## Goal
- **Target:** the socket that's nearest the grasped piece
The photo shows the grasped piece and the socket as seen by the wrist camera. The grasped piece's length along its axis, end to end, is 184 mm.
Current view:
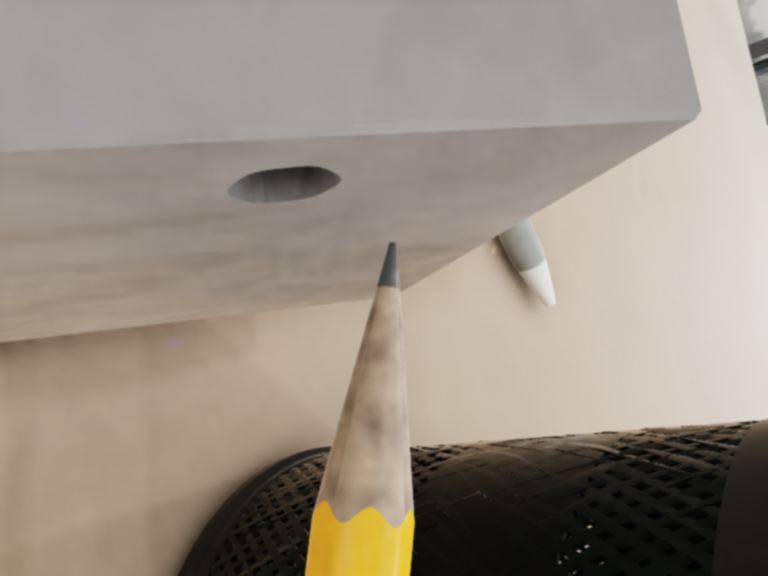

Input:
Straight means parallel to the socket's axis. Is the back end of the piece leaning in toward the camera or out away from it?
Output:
toward

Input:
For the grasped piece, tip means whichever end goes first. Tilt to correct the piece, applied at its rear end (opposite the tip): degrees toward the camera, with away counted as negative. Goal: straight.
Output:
-5°

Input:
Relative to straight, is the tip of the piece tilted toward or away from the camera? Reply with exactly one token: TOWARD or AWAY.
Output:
AWAY

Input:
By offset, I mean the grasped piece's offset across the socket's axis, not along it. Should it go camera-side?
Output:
Yes.

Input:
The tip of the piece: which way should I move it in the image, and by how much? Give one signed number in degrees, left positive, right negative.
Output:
15°

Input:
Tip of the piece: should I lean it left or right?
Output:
Left.

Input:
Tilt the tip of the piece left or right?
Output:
Left

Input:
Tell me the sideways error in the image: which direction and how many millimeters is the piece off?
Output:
Right, 7.2 mm
